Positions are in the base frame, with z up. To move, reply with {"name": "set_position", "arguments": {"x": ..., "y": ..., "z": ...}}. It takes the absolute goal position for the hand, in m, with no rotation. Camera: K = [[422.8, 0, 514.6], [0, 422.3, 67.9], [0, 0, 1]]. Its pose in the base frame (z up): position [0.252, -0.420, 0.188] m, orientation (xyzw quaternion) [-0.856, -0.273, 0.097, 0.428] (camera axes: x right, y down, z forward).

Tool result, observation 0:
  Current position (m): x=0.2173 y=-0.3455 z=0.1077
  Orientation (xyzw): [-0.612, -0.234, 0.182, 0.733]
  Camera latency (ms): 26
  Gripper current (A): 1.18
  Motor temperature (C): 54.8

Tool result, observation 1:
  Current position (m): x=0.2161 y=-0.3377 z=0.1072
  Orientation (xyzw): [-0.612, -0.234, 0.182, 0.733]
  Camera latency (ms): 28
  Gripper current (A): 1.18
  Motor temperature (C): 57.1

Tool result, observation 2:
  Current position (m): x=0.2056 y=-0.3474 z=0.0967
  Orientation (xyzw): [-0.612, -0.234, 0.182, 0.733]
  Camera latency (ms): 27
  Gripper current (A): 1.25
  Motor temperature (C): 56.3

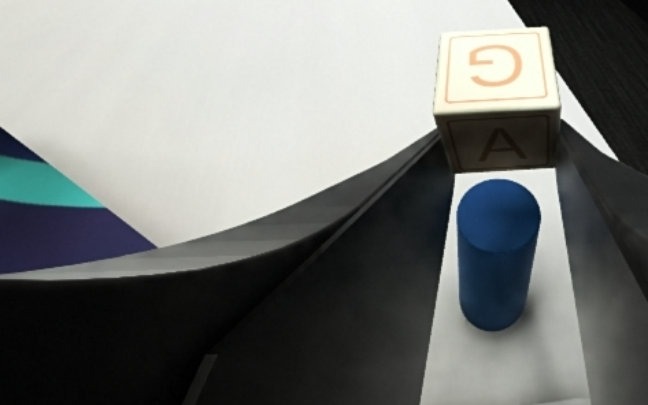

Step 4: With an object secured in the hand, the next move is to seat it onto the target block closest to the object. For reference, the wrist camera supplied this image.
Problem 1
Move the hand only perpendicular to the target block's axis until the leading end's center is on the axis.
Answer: {"name": "set_position", "arguments": {"x": 0.2093, "y": -0.3523, "z": 0.0967}}
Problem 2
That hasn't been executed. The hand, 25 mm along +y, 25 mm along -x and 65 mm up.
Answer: {"name": "set_position", "arguments": {"x": 0.1806, "y": -0.3224, "z": 0.1617}}
